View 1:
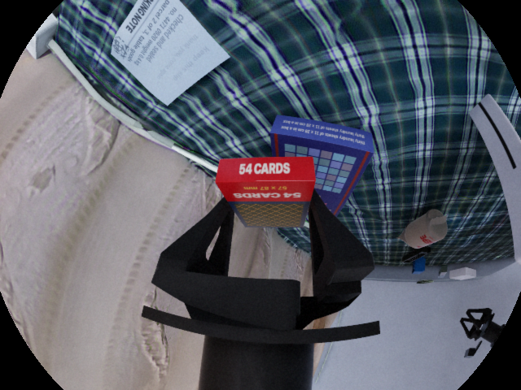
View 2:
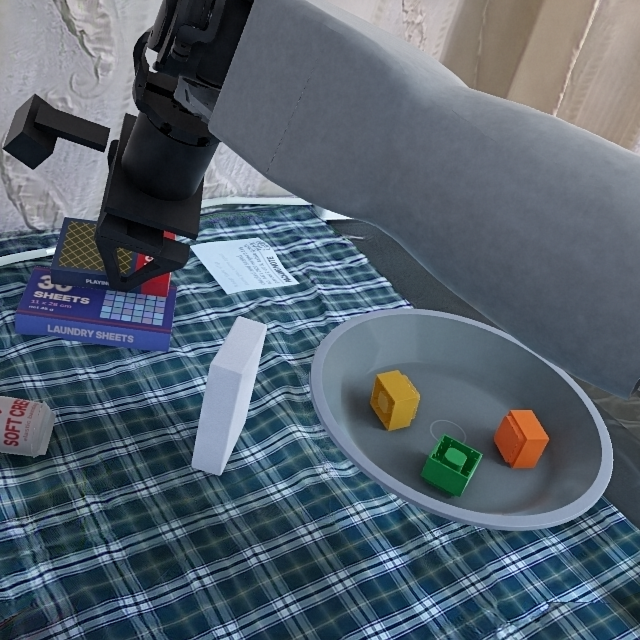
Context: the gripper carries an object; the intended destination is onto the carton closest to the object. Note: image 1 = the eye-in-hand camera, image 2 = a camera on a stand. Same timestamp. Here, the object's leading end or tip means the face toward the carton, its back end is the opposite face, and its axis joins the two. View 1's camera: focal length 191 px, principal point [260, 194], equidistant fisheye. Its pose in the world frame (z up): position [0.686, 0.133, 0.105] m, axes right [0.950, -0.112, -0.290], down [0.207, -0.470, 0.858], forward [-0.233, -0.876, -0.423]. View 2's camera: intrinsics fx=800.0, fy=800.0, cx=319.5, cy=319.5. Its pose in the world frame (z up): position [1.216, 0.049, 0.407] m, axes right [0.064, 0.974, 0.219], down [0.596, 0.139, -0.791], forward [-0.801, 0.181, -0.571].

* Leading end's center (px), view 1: [270, 190]
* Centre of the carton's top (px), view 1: [312, 189]
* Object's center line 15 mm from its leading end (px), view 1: [270, 207]
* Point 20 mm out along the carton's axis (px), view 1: [307, 210]
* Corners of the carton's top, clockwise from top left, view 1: [268, 132], [375, 153], [334, 221], [276, 208]
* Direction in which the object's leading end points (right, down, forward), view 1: [0.05, -0.90, 0.44]
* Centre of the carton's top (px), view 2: [101, 298]
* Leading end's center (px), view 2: [115, 264]
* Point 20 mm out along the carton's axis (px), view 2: [102, 278]
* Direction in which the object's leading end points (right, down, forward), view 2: [-0.20, 0.63, 0.75]
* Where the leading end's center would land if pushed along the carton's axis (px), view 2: [113, 277]
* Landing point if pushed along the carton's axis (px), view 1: [274, 178]
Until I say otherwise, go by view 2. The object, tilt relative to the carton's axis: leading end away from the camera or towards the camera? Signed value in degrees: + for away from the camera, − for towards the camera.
13
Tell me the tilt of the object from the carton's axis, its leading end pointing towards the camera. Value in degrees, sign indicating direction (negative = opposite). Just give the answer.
-13
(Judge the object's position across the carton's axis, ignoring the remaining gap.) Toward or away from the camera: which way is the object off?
Away from the camera
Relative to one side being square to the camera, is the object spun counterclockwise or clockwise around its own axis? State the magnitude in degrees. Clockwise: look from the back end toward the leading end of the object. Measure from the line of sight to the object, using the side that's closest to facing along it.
Clockwise, 7°
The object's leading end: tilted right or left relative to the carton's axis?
Right
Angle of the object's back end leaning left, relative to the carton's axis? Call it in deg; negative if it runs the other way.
3
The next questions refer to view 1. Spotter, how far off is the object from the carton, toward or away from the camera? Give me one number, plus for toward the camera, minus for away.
+2.5 mm
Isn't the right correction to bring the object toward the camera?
No
